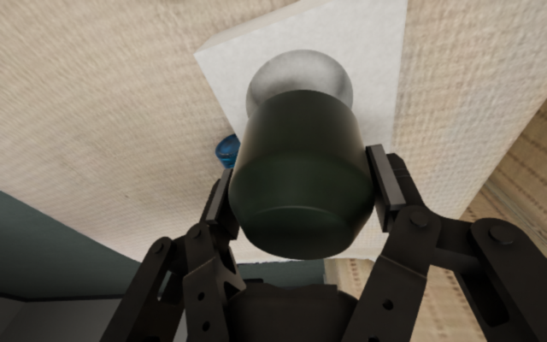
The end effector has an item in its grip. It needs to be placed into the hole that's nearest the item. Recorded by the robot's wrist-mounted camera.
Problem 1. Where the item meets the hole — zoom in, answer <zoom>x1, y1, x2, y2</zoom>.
<zoom>110, 0, 450, 340</zoom>
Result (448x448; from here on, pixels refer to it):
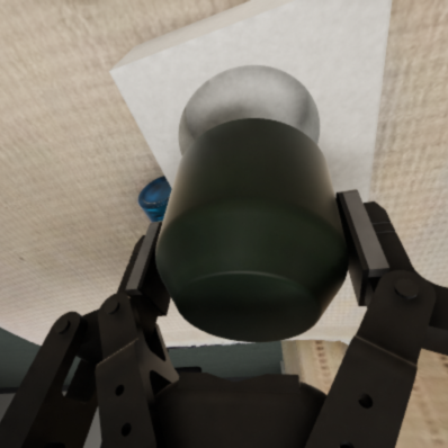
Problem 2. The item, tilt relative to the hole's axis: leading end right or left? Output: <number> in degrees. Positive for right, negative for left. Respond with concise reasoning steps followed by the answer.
Leading end at (249, 192)
50 mm back along its center line: (247, 273)
If it were straight, that would be at (256, 275)
The difference has a component of 9.3 px left
At about 2.67 px/mm, that's 9.3 / 2.67 = 3.5 mm
Its tail end leans asin(3.5 / 50) = 4° that way, so its leading end points right
So: +4
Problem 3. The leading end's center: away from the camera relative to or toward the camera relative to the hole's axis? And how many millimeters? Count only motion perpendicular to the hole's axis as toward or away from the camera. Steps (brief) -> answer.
Leading end at (249, 192), hole at (247, 143)
Gap along the axis ≈ 30.0 mm
Pushed straight in, it lands at (247, 160)
Its miss has a component of 16.9 px away from the camera
Scale that way ≈ 1.55 px/mm
Offset = 16.9 / 1.55 = 10.9 mm
So: 10.9 mm away
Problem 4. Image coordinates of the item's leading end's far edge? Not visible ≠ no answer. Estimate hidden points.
(254, 242)
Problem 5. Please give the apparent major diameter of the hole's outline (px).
144
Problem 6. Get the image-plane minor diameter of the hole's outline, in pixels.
129
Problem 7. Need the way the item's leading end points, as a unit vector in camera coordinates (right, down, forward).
[0.11, -0.70, 0.70]
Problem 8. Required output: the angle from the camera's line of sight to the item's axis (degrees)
38
